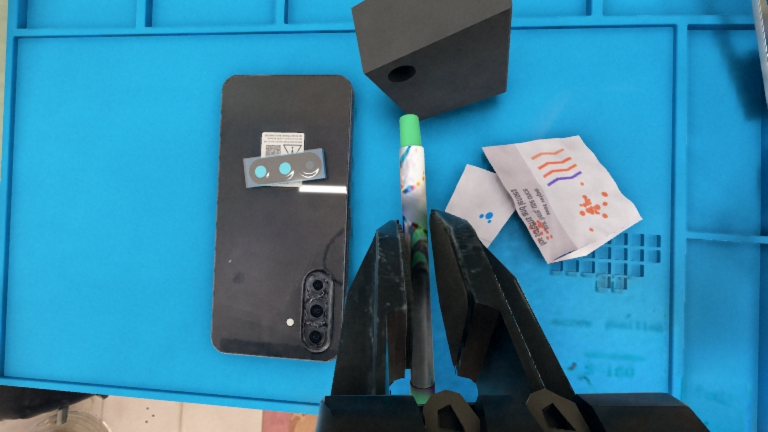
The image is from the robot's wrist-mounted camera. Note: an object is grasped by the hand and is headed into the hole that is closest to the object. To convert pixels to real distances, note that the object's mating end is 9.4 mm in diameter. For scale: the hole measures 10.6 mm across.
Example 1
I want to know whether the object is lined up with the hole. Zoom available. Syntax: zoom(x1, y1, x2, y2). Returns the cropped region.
zoom(320, 50, 490, 220)
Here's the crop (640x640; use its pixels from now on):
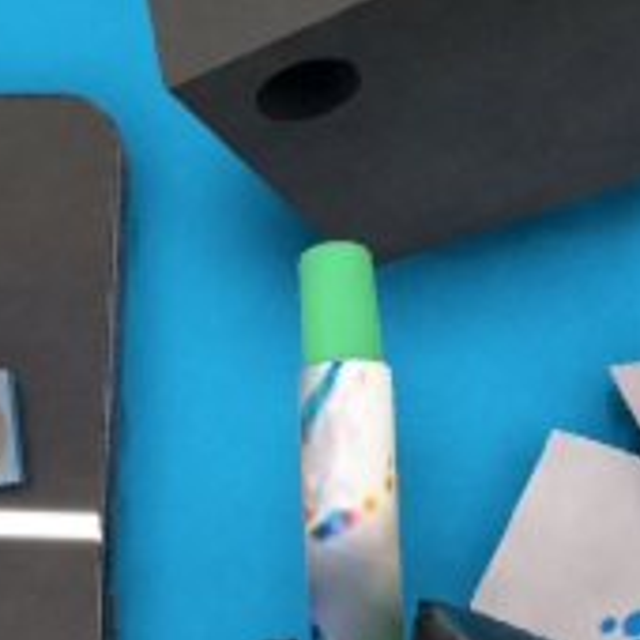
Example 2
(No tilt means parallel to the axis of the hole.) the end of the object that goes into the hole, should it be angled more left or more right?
left
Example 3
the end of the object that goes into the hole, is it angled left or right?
right
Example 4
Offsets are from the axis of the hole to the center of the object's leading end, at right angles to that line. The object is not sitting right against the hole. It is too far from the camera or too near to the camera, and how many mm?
Too far from the camera, by 2 mm.
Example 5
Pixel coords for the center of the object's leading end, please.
(335, 252)
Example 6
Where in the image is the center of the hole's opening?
(307, 91)
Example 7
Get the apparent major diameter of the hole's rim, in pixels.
109 px
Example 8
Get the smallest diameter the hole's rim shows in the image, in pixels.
57 px
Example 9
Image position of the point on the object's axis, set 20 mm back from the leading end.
(343, 451)
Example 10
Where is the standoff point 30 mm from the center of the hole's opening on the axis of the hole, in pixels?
(364, 388)
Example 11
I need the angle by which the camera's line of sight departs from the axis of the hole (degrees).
62 deg
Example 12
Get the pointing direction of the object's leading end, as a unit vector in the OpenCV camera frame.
[-0.04, -1.00, 0.01]
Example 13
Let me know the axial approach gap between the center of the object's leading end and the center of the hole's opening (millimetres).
16 mm
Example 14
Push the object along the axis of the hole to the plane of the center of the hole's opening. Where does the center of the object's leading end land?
(306, 101)
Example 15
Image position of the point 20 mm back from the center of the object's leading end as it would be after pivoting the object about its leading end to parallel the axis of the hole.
(372, 447)
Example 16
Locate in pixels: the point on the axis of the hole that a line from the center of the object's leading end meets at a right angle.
(337, 245)
